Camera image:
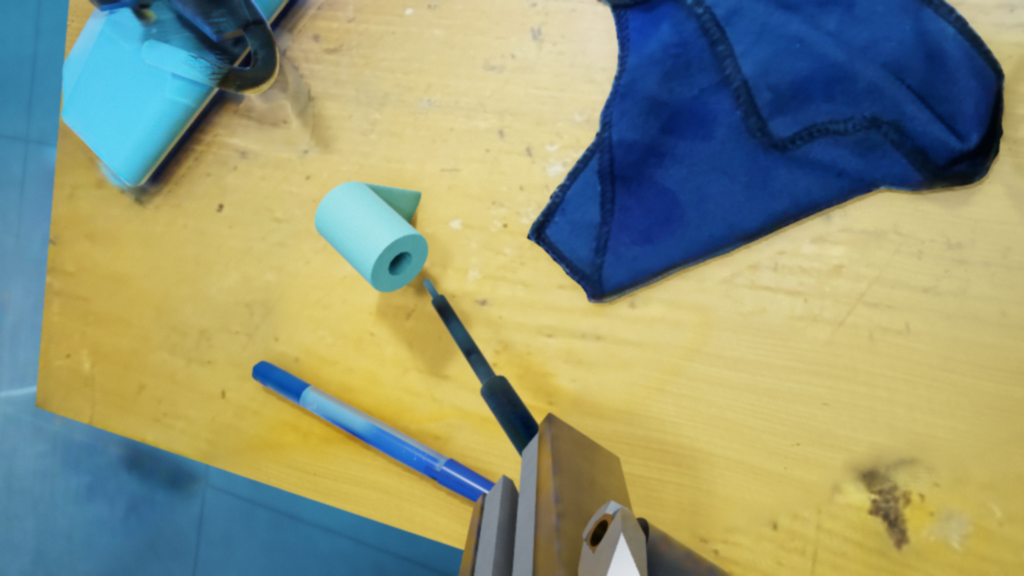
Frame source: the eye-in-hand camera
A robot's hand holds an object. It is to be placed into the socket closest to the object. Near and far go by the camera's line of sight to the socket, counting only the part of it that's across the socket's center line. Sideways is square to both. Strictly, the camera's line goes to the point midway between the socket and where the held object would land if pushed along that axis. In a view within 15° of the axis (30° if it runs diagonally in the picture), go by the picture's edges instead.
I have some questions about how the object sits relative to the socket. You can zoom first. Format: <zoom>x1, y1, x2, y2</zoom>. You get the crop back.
<zoom>330, 170, 510, 350</zoom>
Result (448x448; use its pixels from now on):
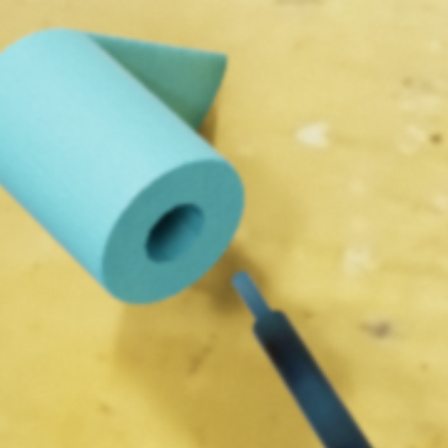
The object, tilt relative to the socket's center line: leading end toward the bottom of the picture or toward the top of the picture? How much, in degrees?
up, 10°
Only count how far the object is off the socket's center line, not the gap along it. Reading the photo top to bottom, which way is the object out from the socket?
Toward the top
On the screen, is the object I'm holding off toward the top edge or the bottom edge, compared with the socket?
top
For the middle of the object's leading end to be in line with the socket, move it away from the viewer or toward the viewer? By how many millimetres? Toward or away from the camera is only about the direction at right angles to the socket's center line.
away, 5.6 mm
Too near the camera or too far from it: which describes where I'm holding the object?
Too near the camera.
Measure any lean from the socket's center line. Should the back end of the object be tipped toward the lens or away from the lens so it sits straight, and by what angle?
Away from the lens, 11°
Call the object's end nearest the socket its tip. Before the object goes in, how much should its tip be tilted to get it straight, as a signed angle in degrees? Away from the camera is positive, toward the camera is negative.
-11°
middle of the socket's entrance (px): (175, 233)
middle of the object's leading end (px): (240, 278)
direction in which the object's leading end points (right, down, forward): [-0.47, -0.61, 0.64]
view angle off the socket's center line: 54°
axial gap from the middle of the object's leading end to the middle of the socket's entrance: 16.2 mm
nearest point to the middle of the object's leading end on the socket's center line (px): (250, 304)
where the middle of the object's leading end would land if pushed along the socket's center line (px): (164, 207)
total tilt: 14°
